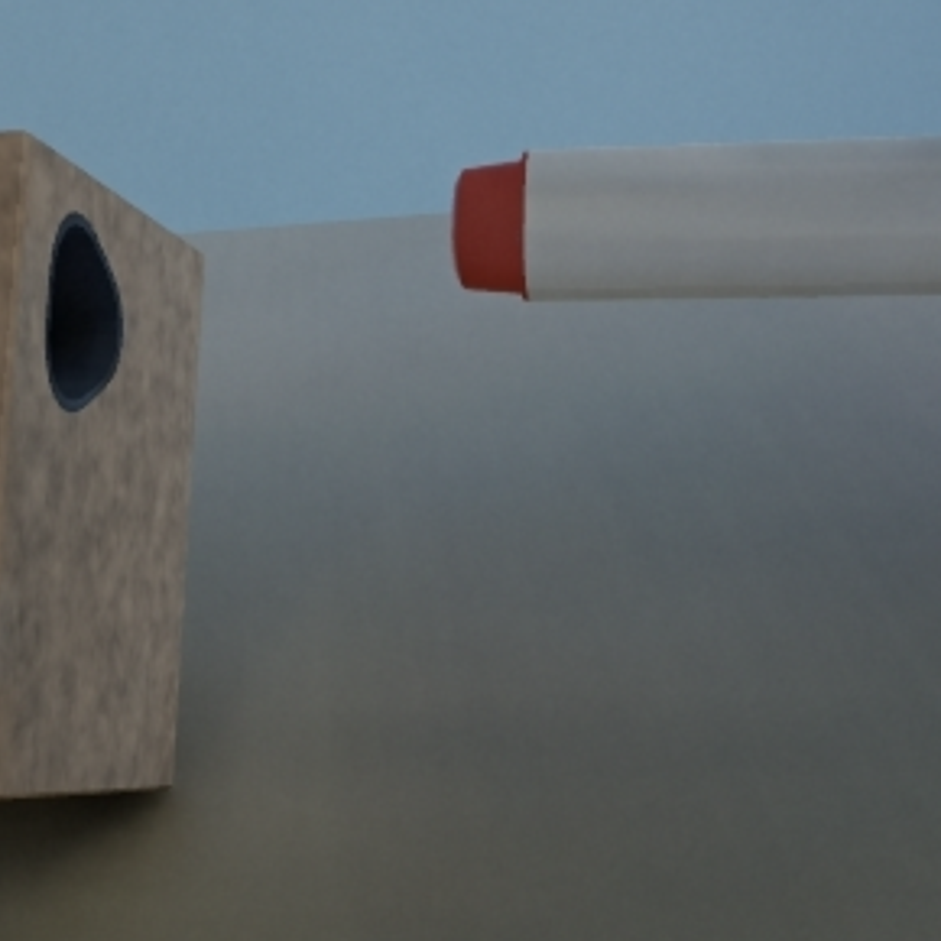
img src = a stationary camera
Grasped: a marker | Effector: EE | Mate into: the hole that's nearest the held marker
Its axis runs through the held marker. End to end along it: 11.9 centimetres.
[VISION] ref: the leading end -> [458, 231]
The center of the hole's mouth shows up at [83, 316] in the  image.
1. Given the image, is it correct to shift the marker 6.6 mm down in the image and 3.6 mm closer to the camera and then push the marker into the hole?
No. Tilt the marker's back end 3° closer to the camera, pivoting on its leading end. Then make that move, and push it straight in.
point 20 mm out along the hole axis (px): [305, 314]
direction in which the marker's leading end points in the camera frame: [-0.97, 0.00, 0.26]
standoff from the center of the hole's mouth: 32.2 mm
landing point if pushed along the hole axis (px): [97, 240]
